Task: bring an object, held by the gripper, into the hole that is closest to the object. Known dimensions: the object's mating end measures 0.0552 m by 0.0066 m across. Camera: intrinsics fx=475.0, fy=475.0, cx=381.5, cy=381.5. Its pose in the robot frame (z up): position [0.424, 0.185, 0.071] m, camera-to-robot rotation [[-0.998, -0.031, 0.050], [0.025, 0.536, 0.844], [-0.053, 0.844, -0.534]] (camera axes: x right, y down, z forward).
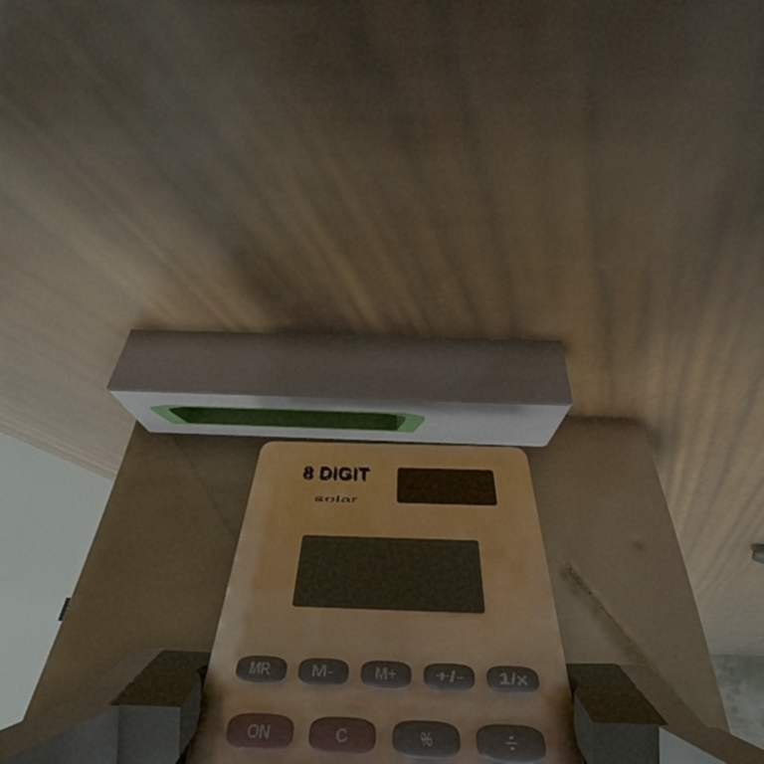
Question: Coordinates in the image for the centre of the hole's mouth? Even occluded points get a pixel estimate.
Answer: (287, 418)

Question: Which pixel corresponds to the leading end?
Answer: (392, 448)

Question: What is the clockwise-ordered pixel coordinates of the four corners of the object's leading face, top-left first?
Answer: (266, 439), (524, 445), (519, 457), (270, 451)

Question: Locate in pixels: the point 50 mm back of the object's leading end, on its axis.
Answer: (384, 743)

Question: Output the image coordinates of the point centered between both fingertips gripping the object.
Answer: (386, 694)

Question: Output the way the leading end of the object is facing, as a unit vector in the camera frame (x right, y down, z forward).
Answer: [0.04, -0.76, 0.65]

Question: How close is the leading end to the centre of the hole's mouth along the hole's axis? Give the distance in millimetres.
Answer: 11.0 mm

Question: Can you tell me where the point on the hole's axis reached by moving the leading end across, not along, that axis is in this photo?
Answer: (280, 460)

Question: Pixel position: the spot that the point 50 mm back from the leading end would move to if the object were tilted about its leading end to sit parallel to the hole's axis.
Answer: (379, 742)

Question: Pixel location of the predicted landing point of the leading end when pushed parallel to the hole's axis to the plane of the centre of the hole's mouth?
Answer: (394, 403)

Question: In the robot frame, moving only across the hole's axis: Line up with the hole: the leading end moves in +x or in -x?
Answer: +x

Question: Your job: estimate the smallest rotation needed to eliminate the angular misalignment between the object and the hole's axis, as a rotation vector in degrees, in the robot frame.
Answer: [-8, 1, 0]

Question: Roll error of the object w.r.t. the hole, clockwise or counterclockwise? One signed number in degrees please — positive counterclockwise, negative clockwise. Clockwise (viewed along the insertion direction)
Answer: 0

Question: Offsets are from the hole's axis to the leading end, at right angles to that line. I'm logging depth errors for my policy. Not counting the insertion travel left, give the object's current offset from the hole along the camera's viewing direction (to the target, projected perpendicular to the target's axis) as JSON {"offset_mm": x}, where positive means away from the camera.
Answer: {"offset_mm": -13.2}

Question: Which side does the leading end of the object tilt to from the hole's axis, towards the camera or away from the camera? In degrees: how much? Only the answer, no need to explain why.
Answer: away, 8°

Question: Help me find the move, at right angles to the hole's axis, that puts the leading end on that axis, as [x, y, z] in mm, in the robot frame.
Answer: [26.1, 9.3, 0.0]
